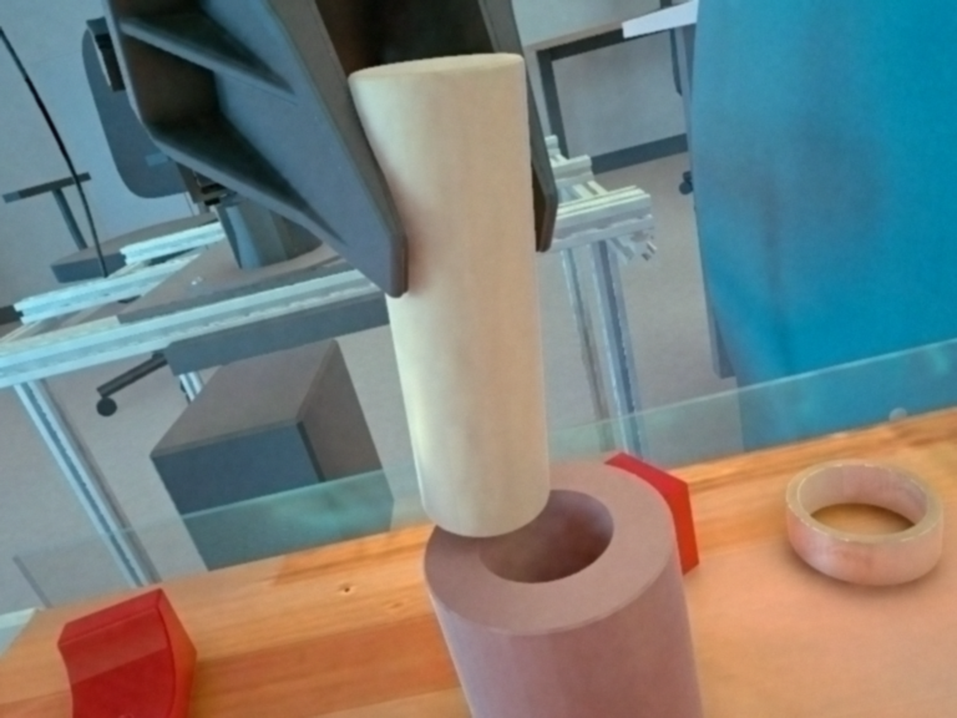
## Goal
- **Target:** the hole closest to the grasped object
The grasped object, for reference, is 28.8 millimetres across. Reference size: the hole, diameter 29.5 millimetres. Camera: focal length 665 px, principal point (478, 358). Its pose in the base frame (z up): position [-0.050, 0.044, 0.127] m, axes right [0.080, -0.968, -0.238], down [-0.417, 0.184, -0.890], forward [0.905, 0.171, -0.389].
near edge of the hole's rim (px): (559, 579)
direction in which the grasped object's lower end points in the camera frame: [0.10, 0.88, 0.47]
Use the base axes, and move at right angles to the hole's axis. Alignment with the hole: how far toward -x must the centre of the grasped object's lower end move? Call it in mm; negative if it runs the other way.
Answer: +10
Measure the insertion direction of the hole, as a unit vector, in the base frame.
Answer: [0.00, 0.00, -1.00]
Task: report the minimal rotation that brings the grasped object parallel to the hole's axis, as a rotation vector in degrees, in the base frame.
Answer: [-9, 4, 0]
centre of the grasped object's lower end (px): (485, 493)
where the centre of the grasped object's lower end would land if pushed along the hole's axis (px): (491, 512)
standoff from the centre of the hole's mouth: 5 mm
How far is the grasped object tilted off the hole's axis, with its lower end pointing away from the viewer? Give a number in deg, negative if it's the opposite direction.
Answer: +5.6
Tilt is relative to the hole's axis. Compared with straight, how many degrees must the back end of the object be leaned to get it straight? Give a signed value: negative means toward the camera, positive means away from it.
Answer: +5.6°
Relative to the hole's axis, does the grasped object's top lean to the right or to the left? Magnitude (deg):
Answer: right, 7.6°
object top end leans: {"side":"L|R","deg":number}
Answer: {"side":"R","deg":7.6}
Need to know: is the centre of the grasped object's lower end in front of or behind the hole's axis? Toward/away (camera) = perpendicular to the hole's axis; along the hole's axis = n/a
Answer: behind
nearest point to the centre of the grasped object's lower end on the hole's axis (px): (538, 512)
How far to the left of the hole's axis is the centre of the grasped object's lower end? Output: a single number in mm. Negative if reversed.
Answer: +10
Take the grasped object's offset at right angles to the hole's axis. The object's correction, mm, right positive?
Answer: 10 mm
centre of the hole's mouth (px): (543, 532)
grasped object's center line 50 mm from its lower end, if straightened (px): (426, 286)
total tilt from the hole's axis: 9.4°
